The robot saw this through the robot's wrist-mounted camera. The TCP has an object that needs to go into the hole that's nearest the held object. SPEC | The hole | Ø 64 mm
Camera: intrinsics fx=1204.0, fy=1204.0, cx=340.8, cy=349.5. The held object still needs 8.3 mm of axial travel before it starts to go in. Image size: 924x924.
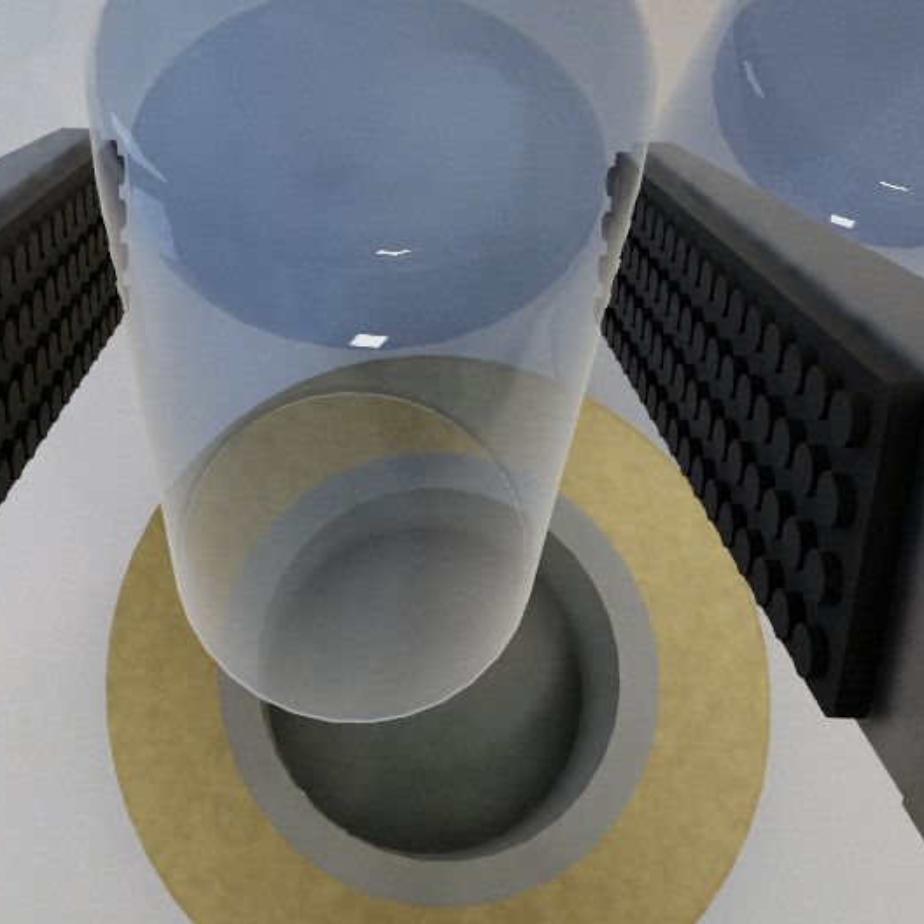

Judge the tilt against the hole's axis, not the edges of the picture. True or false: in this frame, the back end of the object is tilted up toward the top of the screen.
True
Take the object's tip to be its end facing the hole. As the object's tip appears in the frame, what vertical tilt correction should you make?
Tip tilted up
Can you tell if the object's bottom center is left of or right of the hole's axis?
Left
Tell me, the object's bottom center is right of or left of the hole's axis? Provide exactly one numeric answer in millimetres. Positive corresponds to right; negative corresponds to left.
-15.0
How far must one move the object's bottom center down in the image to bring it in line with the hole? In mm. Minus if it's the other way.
19.7
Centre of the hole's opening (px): (438,665)
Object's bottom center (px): (354,544)
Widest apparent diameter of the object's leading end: 355 px
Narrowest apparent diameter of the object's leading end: 331 px
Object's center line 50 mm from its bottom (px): (358,407)
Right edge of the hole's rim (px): (619,665)
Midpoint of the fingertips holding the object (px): (363,231)
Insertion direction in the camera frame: [-0.01, 0.35, 0.94]
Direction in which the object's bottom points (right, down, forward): [0.00, 0.52, 0.85]
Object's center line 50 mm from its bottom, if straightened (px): (360,471)
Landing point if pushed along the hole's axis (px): (353,554)
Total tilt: 11°
